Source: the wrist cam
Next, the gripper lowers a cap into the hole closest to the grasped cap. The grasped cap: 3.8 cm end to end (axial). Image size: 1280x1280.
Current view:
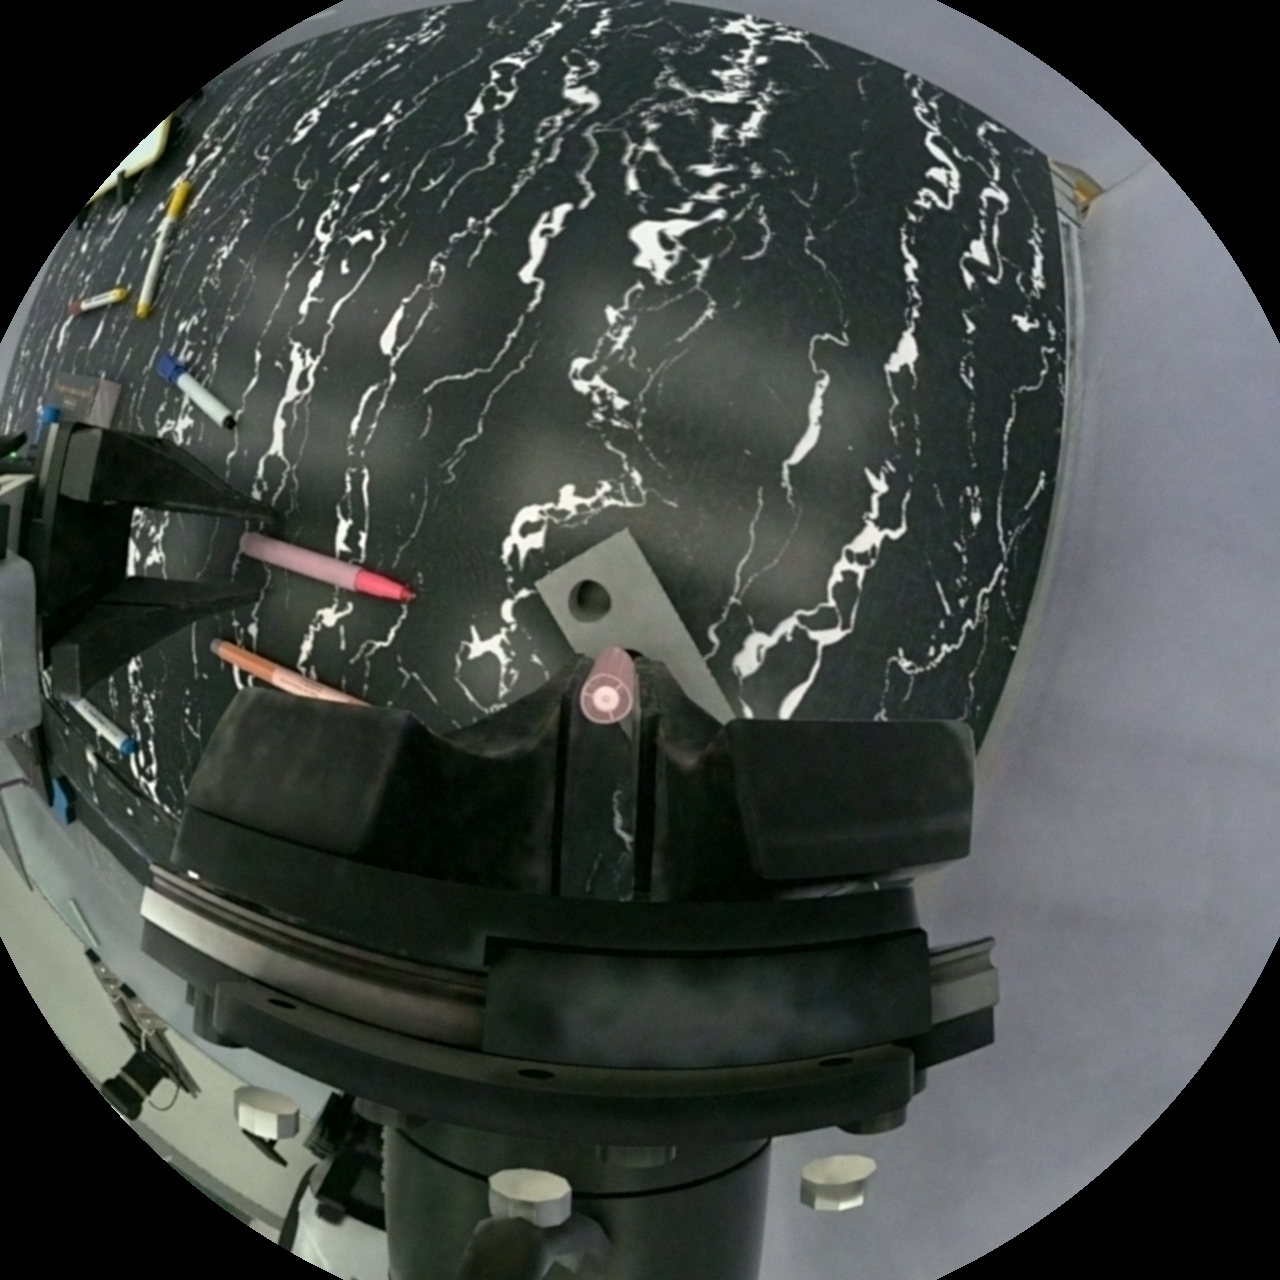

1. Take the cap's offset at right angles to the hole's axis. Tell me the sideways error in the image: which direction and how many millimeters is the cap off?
Left, 4.9 mm
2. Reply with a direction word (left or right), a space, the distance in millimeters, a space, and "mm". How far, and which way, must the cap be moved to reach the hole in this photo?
right 4.9 mm
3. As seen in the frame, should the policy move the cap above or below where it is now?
Below
